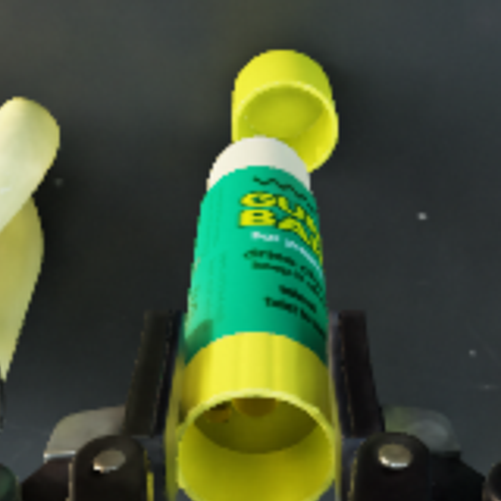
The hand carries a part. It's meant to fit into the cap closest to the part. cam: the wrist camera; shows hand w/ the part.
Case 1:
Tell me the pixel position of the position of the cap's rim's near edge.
(283, 85)
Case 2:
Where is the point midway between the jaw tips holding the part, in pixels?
(256, 353)
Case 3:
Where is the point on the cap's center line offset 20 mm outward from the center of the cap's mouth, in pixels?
(287, 159)
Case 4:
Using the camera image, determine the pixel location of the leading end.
(259, 177)
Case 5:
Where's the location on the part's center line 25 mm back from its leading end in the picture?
(258, 221)
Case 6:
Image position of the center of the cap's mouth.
(284, 130)
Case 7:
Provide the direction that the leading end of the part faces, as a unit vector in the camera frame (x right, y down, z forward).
[-0.01, -0.42, 0.91]
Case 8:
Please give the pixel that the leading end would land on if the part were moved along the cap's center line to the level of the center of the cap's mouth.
(259, 147)
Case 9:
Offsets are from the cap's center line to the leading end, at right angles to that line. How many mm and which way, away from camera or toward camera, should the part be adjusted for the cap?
5.0 mm toward the camera.
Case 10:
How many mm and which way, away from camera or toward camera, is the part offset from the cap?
5.0 mm away from the camera.
